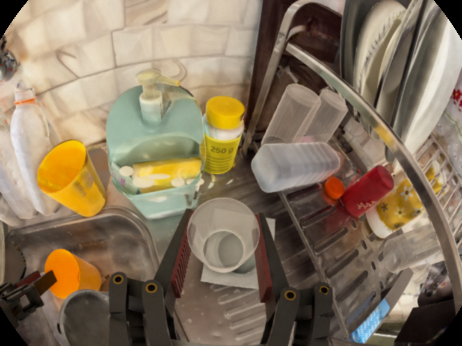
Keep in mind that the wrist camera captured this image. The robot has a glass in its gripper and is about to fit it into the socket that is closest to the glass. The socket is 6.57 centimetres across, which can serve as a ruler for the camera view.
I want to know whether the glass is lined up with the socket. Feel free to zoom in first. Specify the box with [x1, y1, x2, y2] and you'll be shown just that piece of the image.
[160, 180, 320, 340]
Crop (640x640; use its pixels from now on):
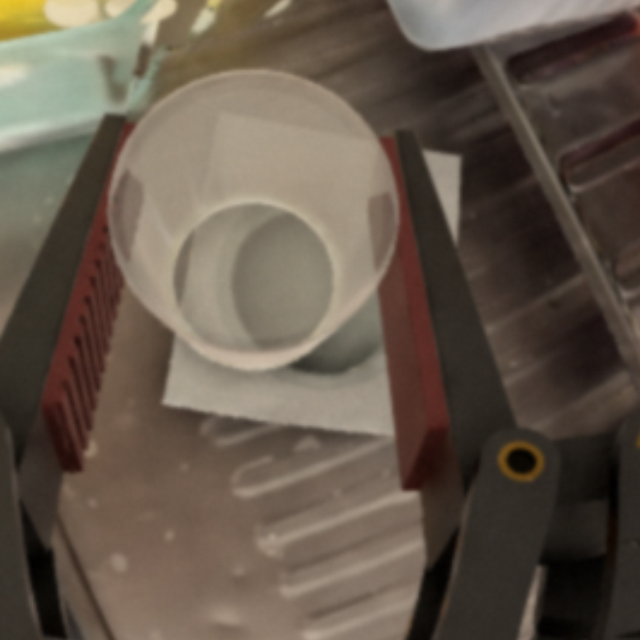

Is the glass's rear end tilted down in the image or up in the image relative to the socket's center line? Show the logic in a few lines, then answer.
Leading end at (253, 280)
50 mm back along its center line: (253, 261)
If it were straight, that would be at (279, 247)
The difference has a component of 14.3 px down in the image
At about 3.56 px/mm, that's 14.3 / 3.56 = 4.0 mm
Its rear end leans asin(4.0 / 50) = 5° that way, so its leading end points up in the image
Answer: Down

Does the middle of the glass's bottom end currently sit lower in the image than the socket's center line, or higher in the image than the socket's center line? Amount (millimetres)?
1.3 mm lower

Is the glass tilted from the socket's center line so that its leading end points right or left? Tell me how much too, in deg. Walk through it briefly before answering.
Leading end at (253, 280)
50 mm back along its center line: (253, 261)
If it were straight, that would be at (279, 247)
The difference has a component of 25.1 px left
At about 3.69 px/mm, that's 25.1 / 3.69 = 6.8 mm
Its rear end leans asin(6.8 / 50) = 8° that way, so its leading end points right
Answer: 8° right
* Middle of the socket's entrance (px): (325, 283)
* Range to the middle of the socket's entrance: 26.5 cm
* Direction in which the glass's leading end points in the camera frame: [-0.04, 0.50, 0.87]

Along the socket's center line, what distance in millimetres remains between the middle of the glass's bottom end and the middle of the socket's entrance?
Hard to tell at this size: roughly 0 to 13 mm. A closer look would settle it.
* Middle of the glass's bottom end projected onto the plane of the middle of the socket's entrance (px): (249, 284)
